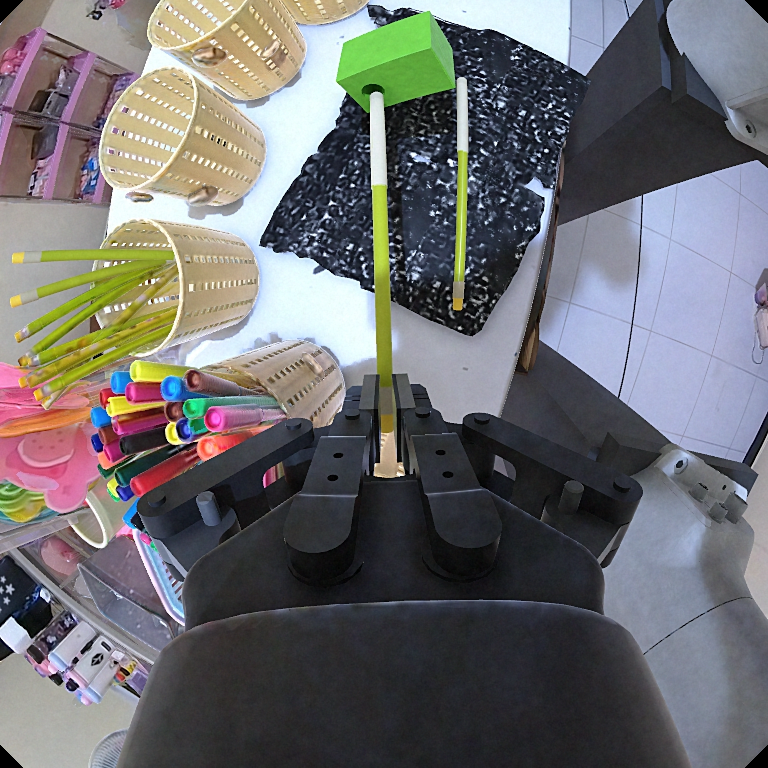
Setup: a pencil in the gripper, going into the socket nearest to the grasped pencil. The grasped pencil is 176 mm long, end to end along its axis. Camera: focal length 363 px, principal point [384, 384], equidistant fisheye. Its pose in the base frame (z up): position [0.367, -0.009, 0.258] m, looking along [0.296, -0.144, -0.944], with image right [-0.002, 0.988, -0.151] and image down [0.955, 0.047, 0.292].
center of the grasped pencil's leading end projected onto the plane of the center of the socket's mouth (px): [376, 91]
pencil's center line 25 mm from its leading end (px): [377, 127]

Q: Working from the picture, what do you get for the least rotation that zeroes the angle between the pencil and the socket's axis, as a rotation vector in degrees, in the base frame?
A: [1, -3, -4]
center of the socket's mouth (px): [373, 91]

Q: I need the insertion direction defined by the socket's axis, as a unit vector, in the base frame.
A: [-0.95, 0.00, -0.30]
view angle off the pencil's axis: 46 degrees

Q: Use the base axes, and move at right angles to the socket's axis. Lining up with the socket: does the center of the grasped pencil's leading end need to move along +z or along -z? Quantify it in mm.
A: 0 mm
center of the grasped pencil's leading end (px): [376, 94]

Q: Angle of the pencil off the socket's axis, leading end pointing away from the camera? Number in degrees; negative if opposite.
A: -2

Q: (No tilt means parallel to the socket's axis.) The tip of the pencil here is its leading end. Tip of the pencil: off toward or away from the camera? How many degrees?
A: Toward, 2°

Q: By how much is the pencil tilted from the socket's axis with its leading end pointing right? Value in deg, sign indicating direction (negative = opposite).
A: -5

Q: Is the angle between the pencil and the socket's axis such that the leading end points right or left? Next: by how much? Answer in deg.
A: 5 degrees left
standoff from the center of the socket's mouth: 3 mm

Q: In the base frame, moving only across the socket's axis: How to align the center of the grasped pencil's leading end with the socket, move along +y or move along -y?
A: -y

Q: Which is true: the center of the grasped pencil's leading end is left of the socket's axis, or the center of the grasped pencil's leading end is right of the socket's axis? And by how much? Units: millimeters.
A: 2 mm right

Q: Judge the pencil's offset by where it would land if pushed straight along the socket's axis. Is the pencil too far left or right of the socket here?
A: right
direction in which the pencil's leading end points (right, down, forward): [-0.03, -1.00, -0.03]
